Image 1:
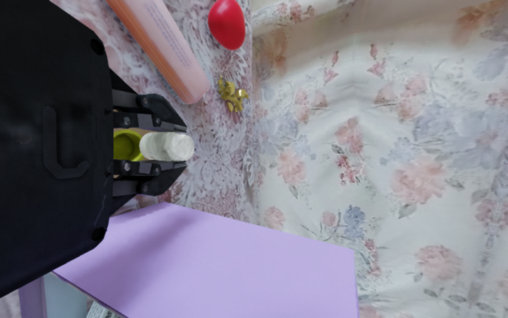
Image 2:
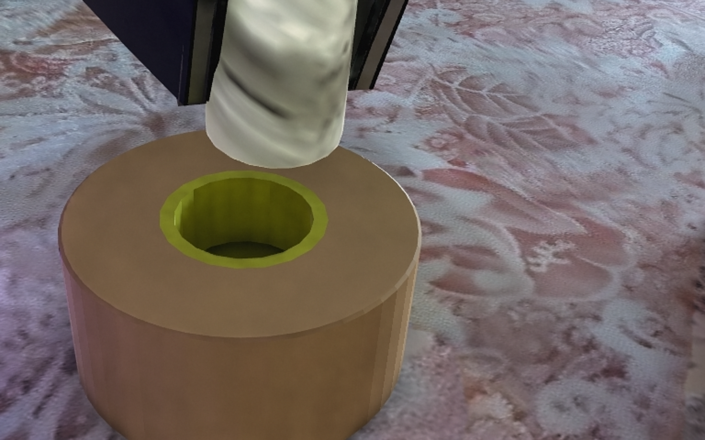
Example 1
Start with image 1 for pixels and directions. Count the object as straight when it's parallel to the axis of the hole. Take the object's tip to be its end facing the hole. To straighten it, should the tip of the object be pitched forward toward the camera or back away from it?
The tip should be pitched back away from the camera.

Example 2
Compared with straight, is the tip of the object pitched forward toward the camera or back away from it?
The tip is pitched forward toward the camera.

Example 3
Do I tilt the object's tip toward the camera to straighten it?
No.

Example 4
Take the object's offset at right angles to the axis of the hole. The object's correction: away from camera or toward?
Toward the camera.

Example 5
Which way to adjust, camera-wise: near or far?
Near.

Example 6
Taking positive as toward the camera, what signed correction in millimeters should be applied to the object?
+9.2 mm

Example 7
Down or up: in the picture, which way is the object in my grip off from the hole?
up

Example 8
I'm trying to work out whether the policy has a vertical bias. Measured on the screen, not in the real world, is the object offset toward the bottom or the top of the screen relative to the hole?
Top

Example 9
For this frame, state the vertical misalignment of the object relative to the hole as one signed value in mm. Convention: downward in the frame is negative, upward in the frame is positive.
+3.7 mm
